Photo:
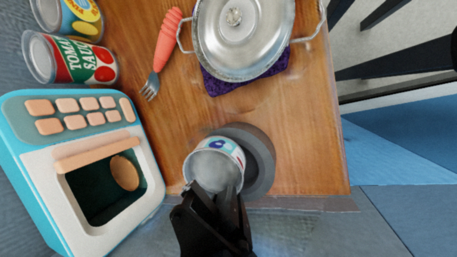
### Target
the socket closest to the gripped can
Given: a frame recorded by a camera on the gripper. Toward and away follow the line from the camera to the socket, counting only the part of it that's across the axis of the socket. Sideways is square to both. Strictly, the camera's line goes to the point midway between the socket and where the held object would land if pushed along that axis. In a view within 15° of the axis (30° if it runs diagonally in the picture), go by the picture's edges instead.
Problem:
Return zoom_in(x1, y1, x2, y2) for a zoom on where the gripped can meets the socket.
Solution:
zoom_in(190, 110, 300, 220)
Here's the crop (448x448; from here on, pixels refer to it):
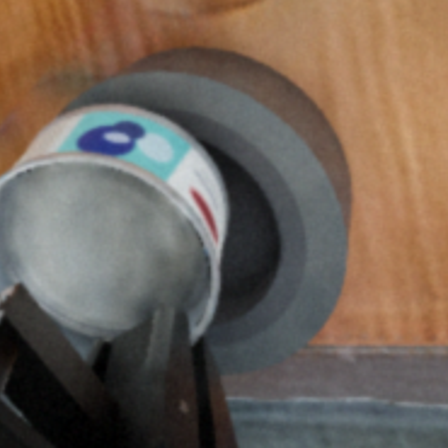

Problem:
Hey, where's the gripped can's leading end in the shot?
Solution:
(121, 202)

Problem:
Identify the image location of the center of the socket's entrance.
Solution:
(172, 232)

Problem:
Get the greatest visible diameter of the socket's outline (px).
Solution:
218 px

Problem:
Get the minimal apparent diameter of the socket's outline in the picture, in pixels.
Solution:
178 px

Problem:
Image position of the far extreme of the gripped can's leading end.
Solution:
(72, 271)

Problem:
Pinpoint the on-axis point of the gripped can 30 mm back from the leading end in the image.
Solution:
(92, 265)

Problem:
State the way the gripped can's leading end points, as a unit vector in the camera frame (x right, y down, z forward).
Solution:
[0.19, -0.33, 0.92]

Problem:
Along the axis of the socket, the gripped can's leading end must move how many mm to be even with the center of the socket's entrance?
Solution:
8 mm

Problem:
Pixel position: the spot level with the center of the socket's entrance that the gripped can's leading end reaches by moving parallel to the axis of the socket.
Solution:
(131, 191)

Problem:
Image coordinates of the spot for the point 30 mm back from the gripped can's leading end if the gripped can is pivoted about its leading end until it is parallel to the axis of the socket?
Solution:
(74, 255)

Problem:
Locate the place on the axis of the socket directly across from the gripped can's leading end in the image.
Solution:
(163, 246)

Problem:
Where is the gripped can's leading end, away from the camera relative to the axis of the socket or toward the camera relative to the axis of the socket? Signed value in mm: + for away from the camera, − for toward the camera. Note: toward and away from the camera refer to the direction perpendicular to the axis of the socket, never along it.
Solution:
-3

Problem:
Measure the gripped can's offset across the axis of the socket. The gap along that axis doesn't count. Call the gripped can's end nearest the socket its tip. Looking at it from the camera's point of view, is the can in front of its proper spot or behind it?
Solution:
front

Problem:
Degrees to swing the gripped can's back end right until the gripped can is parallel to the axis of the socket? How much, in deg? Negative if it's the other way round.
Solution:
-10

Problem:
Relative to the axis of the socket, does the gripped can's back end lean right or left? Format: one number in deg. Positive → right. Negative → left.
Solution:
10
